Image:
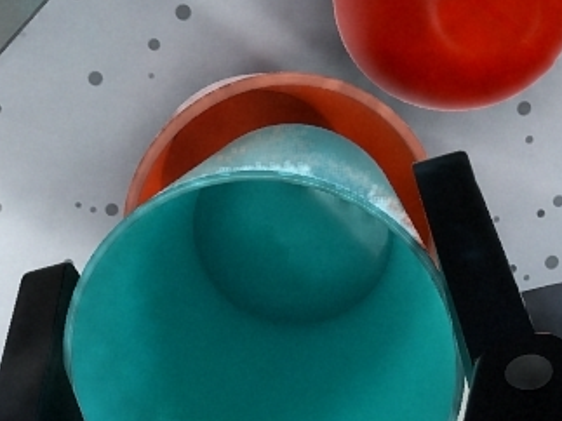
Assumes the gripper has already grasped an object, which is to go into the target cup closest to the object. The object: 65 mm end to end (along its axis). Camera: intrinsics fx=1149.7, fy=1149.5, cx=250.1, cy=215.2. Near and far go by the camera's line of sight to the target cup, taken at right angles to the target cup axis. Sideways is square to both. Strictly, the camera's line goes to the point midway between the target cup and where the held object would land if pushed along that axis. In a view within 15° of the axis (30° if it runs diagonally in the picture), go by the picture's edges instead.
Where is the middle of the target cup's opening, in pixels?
(285, 234)
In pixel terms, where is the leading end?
(293, 226)
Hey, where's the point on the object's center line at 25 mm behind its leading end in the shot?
(284, 268)
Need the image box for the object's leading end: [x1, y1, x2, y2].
[188, 123, 399, 325]
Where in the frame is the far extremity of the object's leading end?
(342, 316)
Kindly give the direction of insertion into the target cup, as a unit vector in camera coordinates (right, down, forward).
[-0.14, -0.28, 0.95]
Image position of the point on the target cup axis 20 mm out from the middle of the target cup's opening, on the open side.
(305, 270)
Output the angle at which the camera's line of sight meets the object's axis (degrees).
15
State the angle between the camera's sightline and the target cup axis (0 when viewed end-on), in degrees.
20
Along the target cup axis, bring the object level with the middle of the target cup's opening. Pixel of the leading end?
(289, 220)
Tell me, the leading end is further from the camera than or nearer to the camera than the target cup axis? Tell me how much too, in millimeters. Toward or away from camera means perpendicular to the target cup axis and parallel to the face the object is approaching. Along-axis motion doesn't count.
2 mm nearer
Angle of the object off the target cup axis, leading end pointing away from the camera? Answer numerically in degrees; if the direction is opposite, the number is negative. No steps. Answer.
8
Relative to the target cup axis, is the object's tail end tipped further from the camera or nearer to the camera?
Nearer
